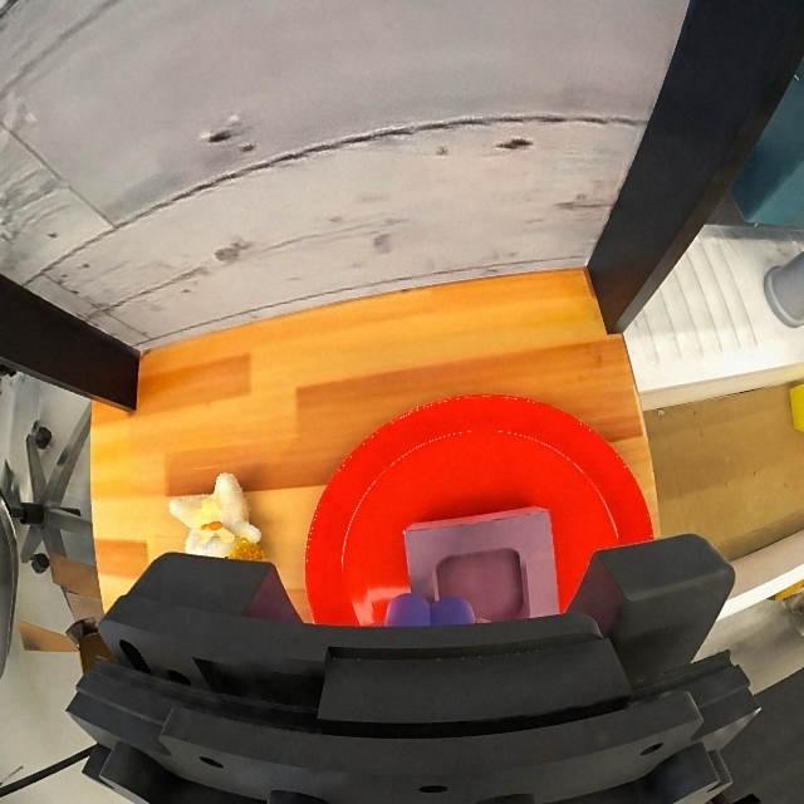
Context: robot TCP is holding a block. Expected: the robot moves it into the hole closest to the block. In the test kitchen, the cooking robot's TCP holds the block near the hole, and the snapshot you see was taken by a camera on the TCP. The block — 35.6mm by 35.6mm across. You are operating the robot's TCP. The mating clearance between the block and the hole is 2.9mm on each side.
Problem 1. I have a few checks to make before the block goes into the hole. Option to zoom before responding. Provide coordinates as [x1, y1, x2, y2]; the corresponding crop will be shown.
[250, 450, 600, 800]
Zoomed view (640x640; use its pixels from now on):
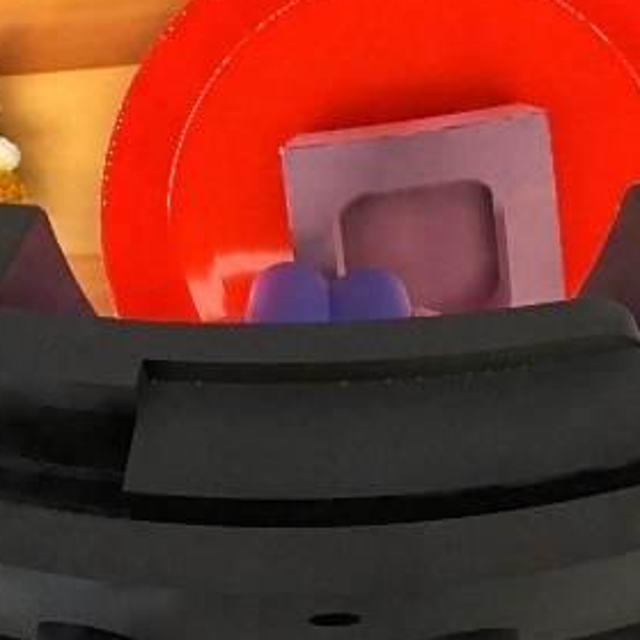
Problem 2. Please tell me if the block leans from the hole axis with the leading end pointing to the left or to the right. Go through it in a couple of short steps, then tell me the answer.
Leading end at (324, 331)
10 mm back along its center line: (325, 351)
If it were straight, that would be at (321, 346)
The difference has a component of 4.6 px to the right
At about 4.56 px/mm, that's 4.6 / 4.56 = 1.0 mm
Its tail end leans asin(1.0 / 10) = 6° that way, so its leading end points to the left
=> left
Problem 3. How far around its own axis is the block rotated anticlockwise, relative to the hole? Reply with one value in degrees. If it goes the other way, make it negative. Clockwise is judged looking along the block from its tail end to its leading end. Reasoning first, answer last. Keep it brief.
Across its leading end, its midline runs from (248, 324) to (400, 335)
Matched to the hole, that would run from (248, 339) to (401, 321)
So it's rolled about 13° clockwise
=> -13
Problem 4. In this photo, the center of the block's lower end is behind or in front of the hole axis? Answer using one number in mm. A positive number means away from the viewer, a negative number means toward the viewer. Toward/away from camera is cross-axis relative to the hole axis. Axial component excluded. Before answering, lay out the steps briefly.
Leading end at (324, 331), hole at (423, 267)
Gap along the axis ≈ 9.6 mm
Pushed straight in, it lands at (328, 318)
Its miss has a component of 54.1 px away from the viewer
Scale that way ≈ 3.77 px/mm
Offset = 54.1 / 3.77 = 14.4 mm
=> 14.4
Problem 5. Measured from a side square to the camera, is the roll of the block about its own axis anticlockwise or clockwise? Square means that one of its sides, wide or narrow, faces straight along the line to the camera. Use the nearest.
clockwise
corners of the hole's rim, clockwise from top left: (329, 196), (499, 172), (514, 330), (347, 352)
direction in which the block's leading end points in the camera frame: [0.05, 0.11, 0.99]
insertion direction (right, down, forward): [0.14, 0.21, 0.97]
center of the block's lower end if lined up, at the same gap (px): (425, 278)
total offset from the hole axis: 26.7 mm
